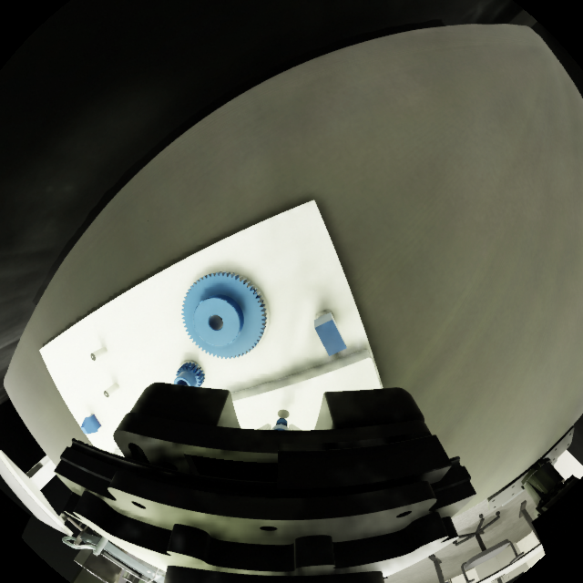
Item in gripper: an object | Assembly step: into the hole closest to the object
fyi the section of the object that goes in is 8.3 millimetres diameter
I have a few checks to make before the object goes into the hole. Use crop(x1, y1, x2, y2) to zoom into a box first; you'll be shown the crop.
crop(240, 380, 340, 480)
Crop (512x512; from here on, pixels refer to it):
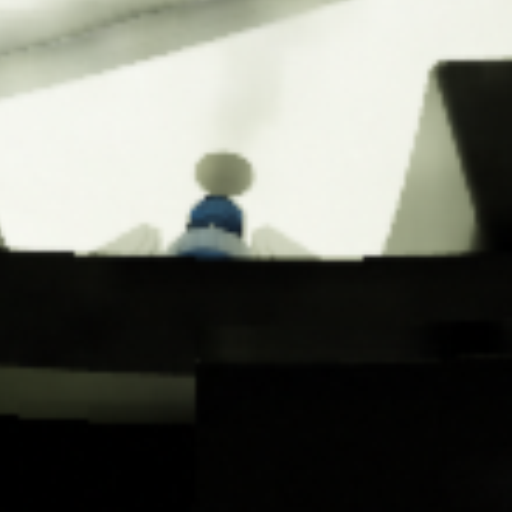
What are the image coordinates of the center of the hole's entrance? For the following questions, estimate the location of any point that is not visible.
(224, 175)
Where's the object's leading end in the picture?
(216, 220)
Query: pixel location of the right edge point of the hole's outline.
(254, 180)
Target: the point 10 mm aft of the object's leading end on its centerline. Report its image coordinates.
(213, 243)
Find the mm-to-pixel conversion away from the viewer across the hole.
5.1
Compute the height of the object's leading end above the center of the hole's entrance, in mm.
10.9
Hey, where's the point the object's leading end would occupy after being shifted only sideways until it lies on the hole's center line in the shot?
(216, 220)
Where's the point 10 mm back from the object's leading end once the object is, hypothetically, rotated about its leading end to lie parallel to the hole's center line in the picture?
(209, 265)
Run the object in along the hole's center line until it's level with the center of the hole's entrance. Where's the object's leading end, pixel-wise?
(224, 174)
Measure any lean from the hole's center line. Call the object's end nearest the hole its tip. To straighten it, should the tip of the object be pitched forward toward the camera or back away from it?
The tip should be pitched forward toward the camera.
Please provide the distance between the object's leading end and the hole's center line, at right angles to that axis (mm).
0.2
